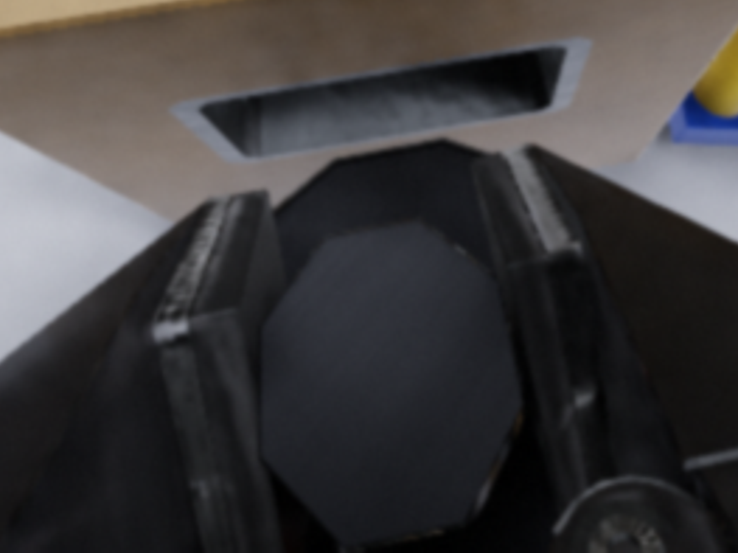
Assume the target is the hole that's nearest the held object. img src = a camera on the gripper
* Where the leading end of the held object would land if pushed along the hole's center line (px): (391, 108)

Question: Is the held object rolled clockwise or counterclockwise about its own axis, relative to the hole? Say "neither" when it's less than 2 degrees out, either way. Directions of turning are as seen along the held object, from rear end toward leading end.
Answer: neither

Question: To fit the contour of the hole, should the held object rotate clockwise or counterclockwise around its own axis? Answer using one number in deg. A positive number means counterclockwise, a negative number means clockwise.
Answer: -1
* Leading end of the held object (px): (399, 179)

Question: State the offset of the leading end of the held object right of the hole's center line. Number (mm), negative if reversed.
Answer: -0.2
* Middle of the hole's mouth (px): (392, 107)

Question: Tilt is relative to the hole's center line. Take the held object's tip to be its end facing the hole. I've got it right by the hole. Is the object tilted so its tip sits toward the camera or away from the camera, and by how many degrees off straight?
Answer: Tip away from the camera, 6°

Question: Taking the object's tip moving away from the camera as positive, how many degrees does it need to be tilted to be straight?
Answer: -6°
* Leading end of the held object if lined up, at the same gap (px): (401, 178)
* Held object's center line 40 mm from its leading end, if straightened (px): (442, 529)
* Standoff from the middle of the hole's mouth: 11.0 mm
